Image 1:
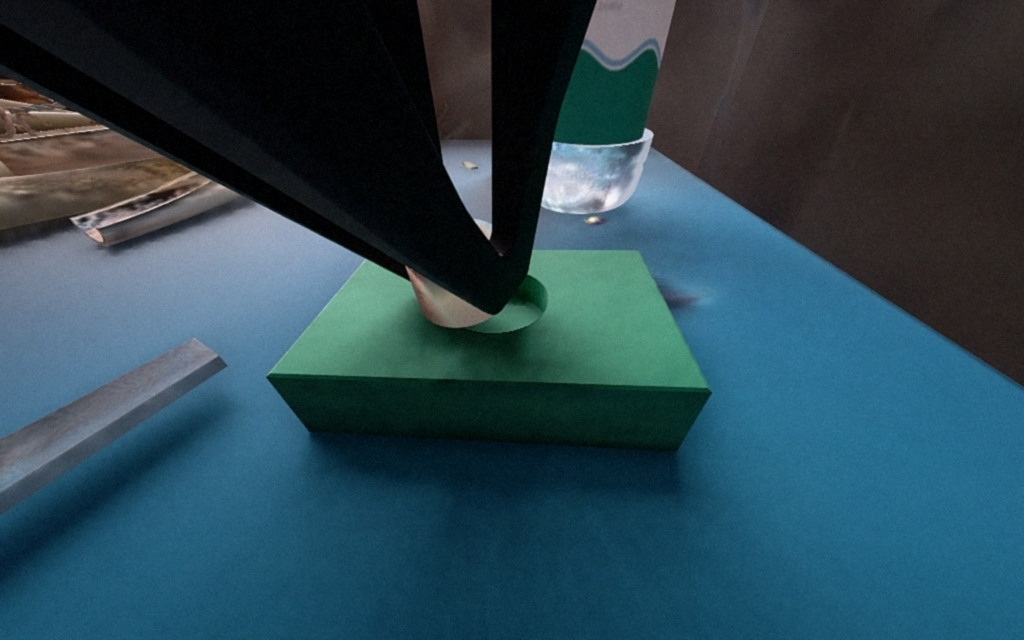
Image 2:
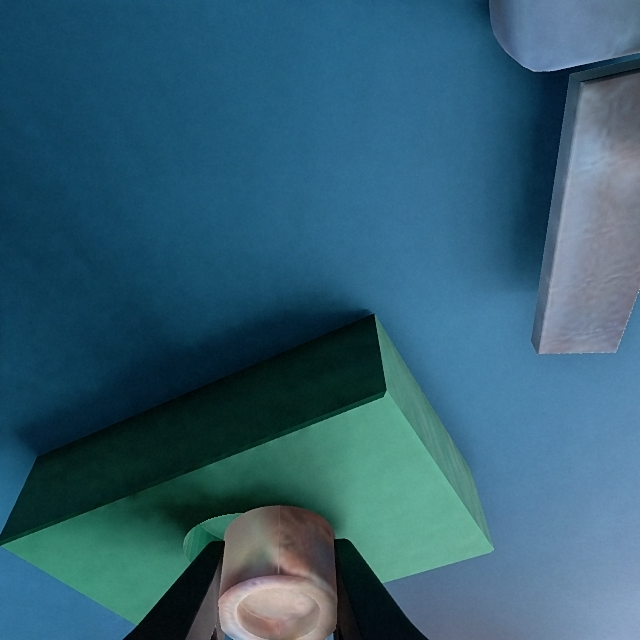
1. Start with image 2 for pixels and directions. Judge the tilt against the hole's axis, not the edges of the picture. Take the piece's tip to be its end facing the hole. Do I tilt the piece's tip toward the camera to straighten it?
Yes.
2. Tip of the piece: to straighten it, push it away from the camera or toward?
Toward
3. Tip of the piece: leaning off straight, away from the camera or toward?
Away
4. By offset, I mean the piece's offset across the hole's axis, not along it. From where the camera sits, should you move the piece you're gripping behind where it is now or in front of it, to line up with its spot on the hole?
Behind
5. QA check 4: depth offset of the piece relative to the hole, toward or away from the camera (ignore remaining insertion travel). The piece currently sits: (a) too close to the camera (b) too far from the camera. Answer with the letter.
a
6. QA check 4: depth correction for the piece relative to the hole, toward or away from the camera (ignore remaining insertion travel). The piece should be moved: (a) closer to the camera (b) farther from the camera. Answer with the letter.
b
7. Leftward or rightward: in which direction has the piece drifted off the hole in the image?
Rightward
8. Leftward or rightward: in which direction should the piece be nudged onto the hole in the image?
Leftward
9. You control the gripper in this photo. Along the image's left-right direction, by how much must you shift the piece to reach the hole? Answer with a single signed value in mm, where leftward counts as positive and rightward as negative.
+5.6 mm
